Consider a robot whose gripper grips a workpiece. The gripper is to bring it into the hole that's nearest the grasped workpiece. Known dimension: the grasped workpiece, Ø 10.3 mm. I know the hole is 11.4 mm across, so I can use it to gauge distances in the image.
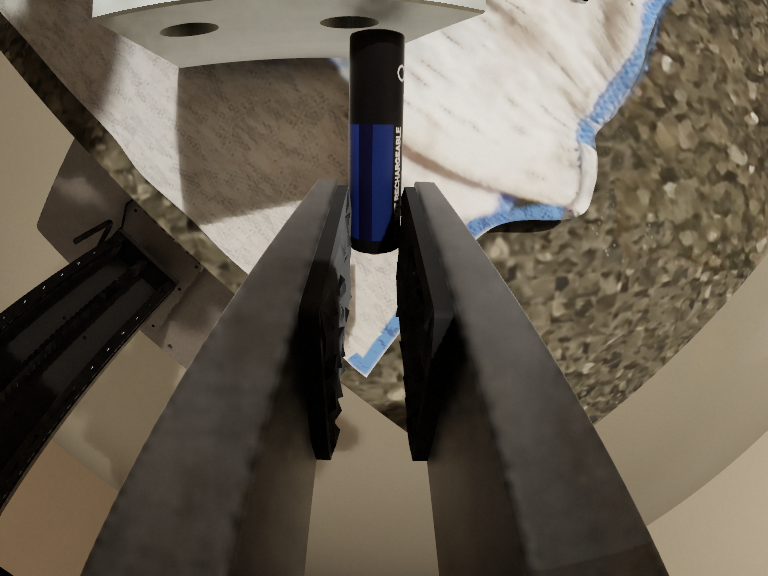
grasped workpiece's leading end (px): (377, 32)
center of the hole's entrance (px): (349, 22)
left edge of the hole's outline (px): (319, 23)
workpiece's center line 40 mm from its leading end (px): (374, 232)
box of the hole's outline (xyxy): [319, 16, 378, 28]
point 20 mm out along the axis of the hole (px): (348, 119)
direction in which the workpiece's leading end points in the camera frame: [0.02, -0.91, -0.42]
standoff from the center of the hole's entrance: 2.7 mm
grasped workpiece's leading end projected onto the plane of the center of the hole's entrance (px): (377, 19)
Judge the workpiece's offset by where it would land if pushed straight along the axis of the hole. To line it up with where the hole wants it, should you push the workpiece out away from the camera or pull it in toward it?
Push out
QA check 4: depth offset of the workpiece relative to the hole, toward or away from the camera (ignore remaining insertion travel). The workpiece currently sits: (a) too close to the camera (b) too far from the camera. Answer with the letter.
a
